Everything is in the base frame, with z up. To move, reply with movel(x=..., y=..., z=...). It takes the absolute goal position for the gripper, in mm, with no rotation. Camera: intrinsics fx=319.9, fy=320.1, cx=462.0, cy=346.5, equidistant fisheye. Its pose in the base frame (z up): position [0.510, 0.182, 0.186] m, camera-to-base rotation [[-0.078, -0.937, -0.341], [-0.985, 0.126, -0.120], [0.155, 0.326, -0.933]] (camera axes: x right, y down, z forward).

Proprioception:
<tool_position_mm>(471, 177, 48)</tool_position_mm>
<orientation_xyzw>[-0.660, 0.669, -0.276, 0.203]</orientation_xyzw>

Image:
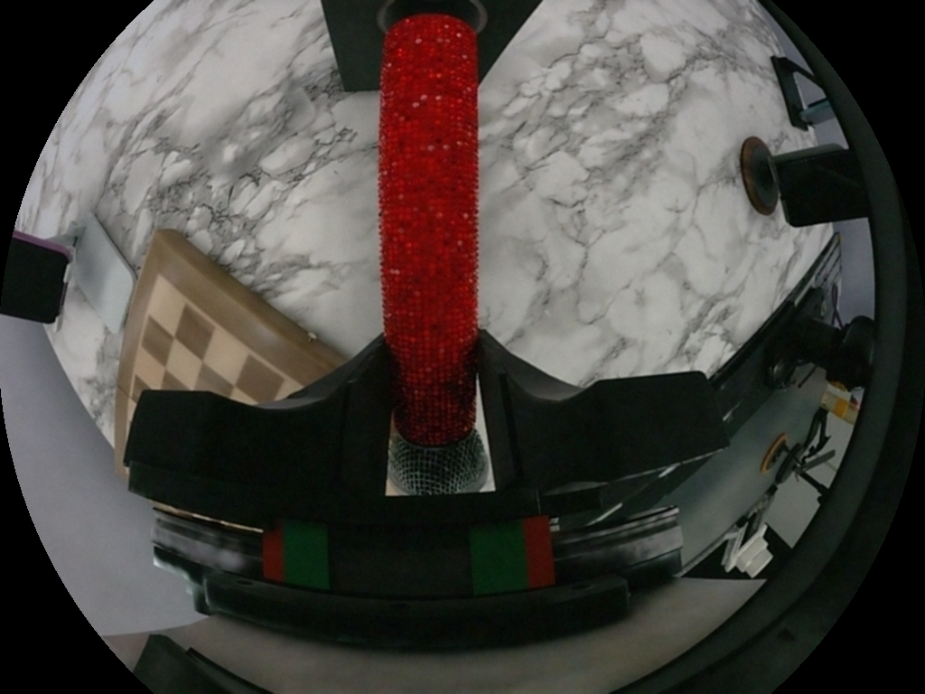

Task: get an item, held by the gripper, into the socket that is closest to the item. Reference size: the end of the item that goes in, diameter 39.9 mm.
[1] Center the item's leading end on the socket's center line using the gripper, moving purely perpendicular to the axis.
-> movel(x=471, y=177, z=50)
